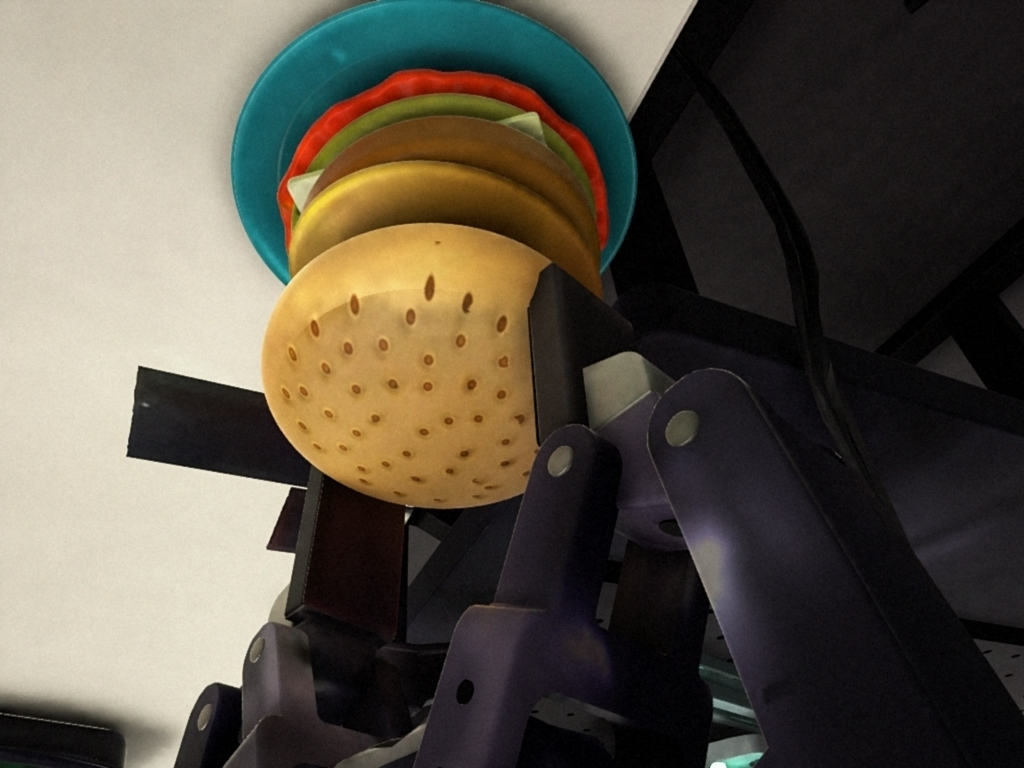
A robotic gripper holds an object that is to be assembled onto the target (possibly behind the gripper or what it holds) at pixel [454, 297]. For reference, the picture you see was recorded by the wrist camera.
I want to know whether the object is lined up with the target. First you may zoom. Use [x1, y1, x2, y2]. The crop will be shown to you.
[140, 0, 750, 610]
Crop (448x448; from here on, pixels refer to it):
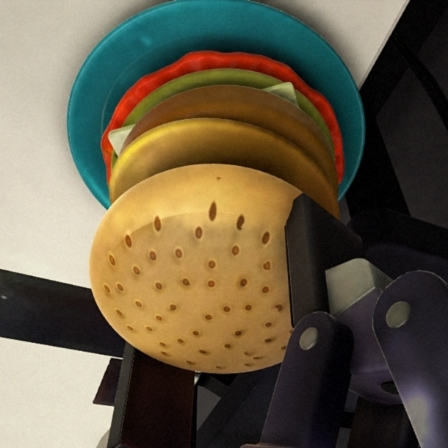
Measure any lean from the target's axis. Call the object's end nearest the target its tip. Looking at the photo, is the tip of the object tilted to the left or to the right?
To the right.
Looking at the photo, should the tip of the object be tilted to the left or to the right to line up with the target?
To the left.
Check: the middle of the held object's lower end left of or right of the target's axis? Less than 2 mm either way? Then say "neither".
left
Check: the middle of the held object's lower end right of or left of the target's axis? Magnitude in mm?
3.3 mm left
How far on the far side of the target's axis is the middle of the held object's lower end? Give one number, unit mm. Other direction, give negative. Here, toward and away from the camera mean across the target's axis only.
+3.3
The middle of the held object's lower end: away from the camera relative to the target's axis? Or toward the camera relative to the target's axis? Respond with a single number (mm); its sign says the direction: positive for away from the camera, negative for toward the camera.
+3.3
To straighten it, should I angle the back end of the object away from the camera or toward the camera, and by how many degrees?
Away from the camera, 4 degrees
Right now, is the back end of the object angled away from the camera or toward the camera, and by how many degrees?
Toward the camera, 4 degrees
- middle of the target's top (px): (231, 218)
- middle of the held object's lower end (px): (220, 266)
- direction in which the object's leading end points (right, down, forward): [0.00, -0.69, 0.72]
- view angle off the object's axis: 42 degrees
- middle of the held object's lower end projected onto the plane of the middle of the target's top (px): (220, 226)
